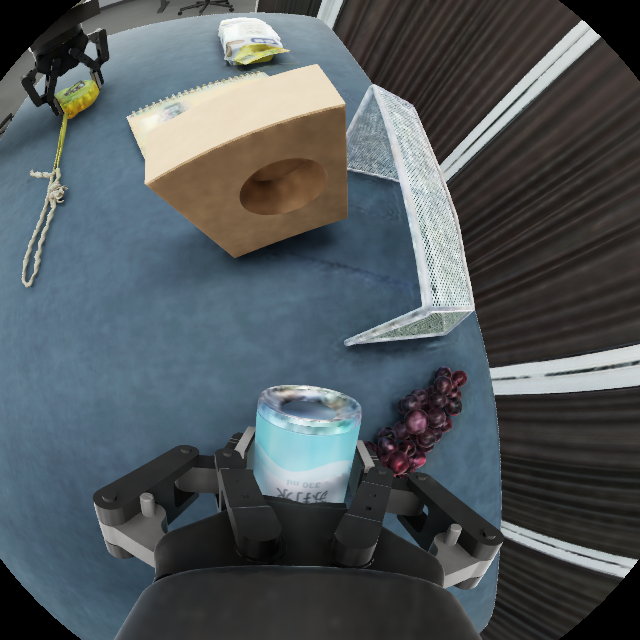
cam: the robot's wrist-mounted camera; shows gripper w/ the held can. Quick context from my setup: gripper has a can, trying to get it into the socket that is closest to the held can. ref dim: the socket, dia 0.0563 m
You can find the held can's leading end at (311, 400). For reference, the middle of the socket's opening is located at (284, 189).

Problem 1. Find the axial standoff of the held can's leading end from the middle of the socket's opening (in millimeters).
122.8
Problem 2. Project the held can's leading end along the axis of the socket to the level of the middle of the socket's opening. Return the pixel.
(251, 201)
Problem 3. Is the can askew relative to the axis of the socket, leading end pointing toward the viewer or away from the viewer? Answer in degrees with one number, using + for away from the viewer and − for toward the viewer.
-12
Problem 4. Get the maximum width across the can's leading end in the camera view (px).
104
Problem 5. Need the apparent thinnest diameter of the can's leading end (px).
35
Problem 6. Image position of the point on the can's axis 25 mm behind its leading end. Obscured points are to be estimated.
(305, 441)
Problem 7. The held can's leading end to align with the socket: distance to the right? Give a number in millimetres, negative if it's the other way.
21.4
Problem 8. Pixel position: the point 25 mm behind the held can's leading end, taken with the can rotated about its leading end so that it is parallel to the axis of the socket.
(325, 443)
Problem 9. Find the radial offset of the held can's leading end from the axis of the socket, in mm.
21.5
